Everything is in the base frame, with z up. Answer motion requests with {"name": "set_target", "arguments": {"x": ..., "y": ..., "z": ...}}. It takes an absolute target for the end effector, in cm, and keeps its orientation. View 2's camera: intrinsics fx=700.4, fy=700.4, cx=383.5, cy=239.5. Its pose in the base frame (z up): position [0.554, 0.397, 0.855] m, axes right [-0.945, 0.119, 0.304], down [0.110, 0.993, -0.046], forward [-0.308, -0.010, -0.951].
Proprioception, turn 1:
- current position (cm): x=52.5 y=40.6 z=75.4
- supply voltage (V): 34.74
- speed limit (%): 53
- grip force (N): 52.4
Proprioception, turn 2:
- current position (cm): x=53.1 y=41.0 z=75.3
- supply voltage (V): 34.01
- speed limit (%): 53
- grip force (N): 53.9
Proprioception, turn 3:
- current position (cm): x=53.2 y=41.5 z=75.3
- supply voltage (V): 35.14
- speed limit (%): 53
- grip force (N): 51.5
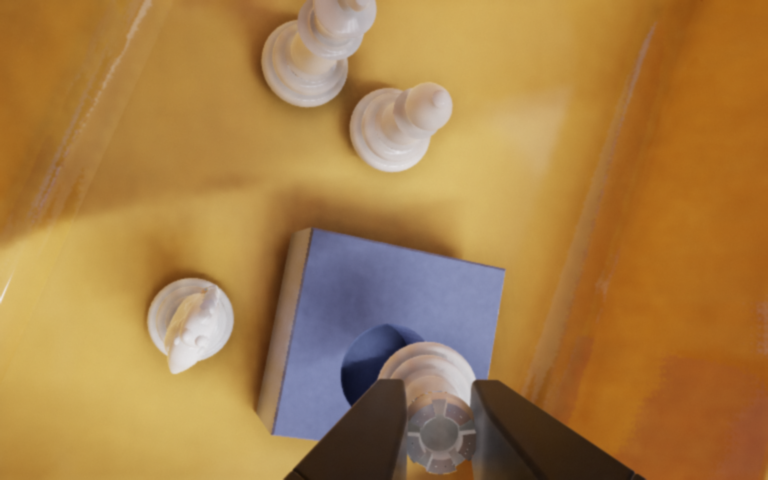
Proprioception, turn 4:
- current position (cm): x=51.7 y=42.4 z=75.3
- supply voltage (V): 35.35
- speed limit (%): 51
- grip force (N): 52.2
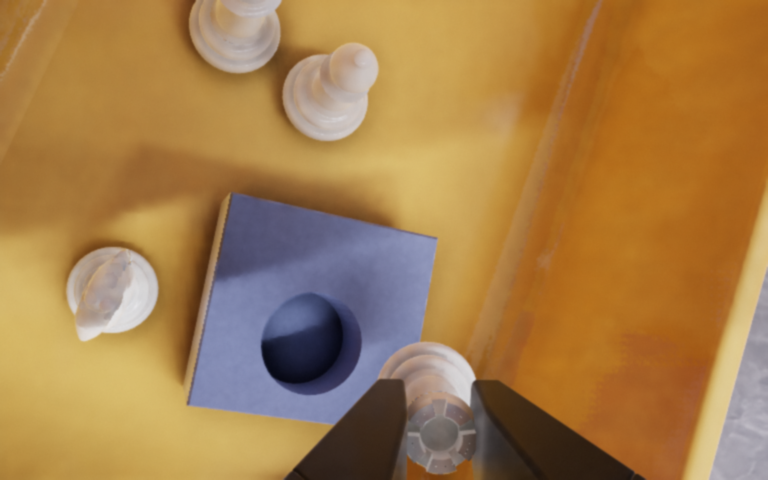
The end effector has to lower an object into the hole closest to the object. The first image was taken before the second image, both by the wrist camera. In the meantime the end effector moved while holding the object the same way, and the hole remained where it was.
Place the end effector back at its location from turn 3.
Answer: {"name": "set_target", "arguments": {"x": 53.2, "y": 41.5, "z": 75.3}}

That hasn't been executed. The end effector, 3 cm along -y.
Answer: {"name": "set_target", "arguments": {"x": 51.7, "y": 39.4, "z": 75.3}}
